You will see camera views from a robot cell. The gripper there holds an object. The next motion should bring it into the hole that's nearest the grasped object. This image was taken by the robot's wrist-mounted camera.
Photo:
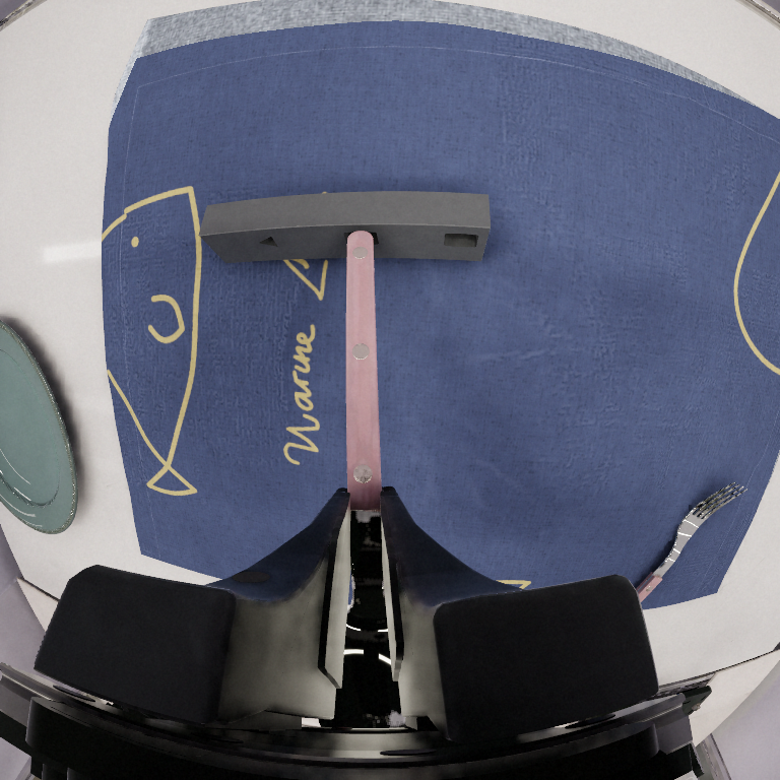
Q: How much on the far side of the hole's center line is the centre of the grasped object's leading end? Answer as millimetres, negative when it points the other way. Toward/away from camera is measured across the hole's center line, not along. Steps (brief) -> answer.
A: Leading end at (360, 235), hole at (361, 238)
Gap along the axis ≈ 3.1 mm
Pushed straight in, it lands at (361, 229)
Its miss has a component of 9.0 px closer to the camera
Scale that way ≈ 1.11 px/mm
Offset = 9.0 / 1.11 = 8.1 mm
So: -8.1
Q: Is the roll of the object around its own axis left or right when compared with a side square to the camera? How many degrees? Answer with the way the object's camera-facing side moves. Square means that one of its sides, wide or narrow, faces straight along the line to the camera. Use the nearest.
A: 3 deg left
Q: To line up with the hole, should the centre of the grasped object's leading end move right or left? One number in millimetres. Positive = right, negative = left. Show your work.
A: Leading end at (360, 235), hole at (361, 238)
Gap along the axis ≈ 3.1 mm
Pushed straight in, it lands at (361, 229)
Its miss has a component of 1.1 px left
Scale that way ≈ 2.17 px/mm
Offset = 1.1 / 2.17 = 0.5 mm
So: 0.5
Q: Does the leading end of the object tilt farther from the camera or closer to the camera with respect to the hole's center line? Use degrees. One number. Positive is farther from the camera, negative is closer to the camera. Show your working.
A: Leading end at (360, 235)
50 mm back along its center line: (360, 334)
If it were straight, that would be at (350, 340)
The difference has a component of 5.5 px closer to the camera
At about 0.72 px/mm, that's 5.5 / 0.72 = 7.6 mm
Its back end leans asin(7.6 / 50) = 9° that way, so its leading end points farther from the camera
So: 9
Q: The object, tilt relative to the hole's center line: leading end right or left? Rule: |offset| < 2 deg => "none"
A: left
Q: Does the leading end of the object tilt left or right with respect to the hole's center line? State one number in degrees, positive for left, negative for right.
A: 4
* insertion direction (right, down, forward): [0.06, -0.98, 0.17]
